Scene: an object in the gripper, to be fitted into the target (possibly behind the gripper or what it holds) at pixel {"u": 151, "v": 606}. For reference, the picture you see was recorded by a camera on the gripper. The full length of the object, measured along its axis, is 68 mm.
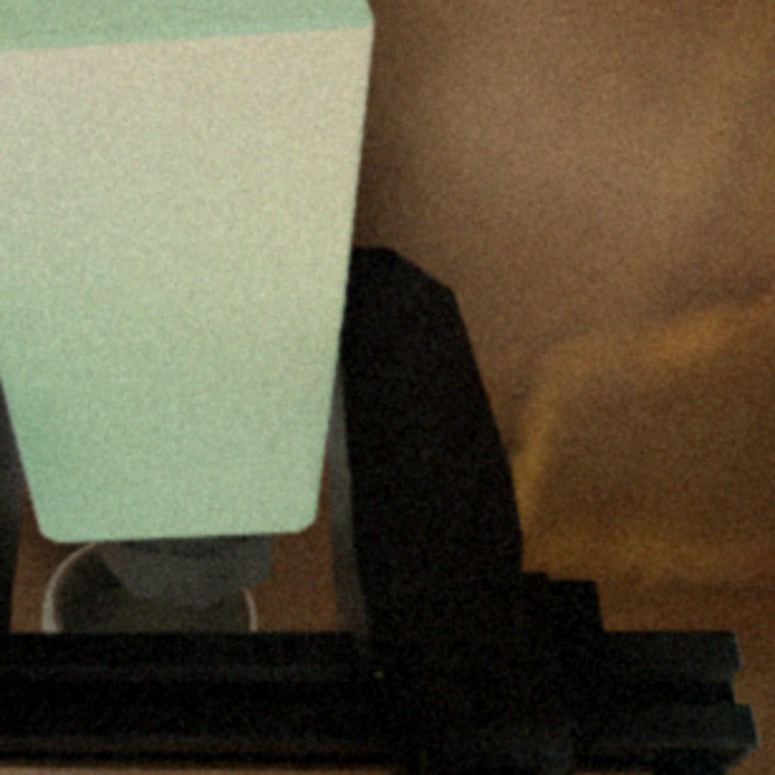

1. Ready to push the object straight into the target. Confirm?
Not yet. Swing the object's back end 9° right and 3° to the near side, pivoting on its leading end. Shift the object 3.5 mm left and 2.9 mm to the far side. Then guide it straight in.

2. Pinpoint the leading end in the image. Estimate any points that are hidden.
(190, 541)

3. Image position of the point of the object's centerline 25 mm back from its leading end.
(181, 366)

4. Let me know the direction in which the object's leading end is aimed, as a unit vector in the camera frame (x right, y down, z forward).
[0.07, 0.82, 0.56]

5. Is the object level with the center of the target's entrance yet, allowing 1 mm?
no

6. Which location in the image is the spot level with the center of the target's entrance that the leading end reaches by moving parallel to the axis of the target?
(176, 628)

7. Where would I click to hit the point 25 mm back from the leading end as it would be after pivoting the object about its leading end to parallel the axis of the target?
(218, 376)

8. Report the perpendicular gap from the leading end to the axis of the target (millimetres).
4.5
